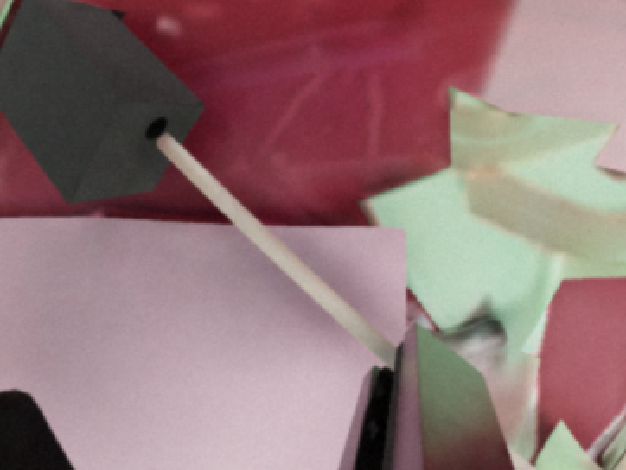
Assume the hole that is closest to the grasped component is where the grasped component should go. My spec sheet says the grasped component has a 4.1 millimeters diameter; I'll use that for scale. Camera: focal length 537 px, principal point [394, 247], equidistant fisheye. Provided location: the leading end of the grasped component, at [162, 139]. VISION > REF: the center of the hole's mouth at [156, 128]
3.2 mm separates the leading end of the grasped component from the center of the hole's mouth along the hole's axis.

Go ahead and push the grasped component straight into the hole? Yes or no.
Yes. It's lined up and straight, so push it straight in.
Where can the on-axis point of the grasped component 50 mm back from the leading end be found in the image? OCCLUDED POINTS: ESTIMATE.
[309, 281]
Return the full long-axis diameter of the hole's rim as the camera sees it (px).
27 px
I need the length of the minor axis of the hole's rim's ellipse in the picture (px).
14 px
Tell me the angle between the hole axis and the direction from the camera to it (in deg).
59 degrees
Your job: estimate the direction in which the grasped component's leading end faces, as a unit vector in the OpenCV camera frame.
[-0.74, -0.66, 0.08]
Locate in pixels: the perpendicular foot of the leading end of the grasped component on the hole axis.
[164, 136]
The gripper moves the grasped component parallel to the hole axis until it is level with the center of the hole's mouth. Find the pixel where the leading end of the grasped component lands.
[154, 131]
